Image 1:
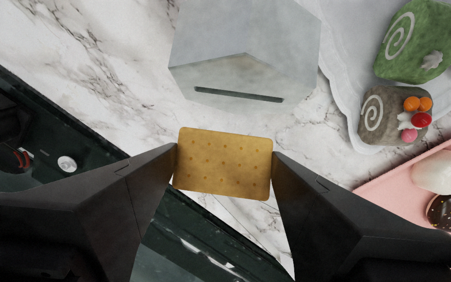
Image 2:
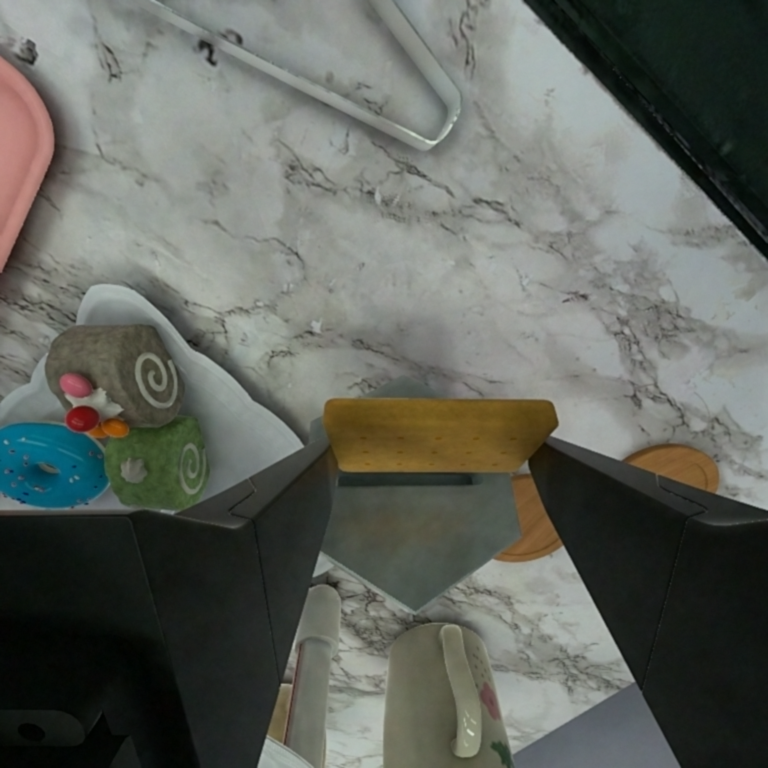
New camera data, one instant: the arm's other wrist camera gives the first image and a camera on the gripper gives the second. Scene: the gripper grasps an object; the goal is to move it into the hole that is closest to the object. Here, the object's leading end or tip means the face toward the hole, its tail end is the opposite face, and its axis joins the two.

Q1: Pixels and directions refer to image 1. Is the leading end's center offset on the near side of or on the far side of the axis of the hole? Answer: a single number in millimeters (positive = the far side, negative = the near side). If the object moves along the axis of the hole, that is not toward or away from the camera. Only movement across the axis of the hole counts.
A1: -4.2

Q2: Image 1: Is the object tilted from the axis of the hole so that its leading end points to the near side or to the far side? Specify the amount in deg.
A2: 1.3° to the near side

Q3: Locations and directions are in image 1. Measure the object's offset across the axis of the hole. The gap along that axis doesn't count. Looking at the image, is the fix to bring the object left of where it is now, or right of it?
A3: The fix is to bring it right.

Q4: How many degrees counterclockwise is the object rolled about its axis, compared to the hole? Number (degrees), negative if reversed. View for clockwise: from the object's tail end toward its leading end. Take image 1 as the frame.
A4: -1.0

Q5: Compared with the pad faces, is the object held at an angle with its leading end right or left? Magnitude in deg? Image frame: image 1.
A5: 2.9° right
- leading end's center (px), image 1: (226, 133)
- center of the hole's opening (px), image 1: (238, 94)
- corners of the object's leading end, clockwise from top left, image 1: (180, 125), (273, 138), (270, 140), (182, 128)
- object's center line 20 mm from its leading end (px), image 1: (222, 165)
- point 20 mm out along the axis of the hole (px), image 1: (234, 124)
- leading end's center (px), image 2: (427, 462)
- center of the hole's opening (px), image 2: (408, 474)
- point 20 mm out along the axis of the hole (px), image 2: (413, 457)
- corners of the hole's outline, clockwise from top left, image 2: (334, 464), (480, 462), (484, 485), (332, 486)
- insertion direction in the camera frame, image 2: [-0.02, 0.51, 0.86]
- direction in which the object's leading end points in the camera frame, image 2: [-0.01, 0.53, 0.85]
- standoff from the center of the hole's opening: 27.4 mm
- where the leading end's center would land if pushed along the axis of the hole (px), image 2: (419, 485)
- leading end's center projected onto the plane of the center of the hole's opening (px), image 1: (232, 91)
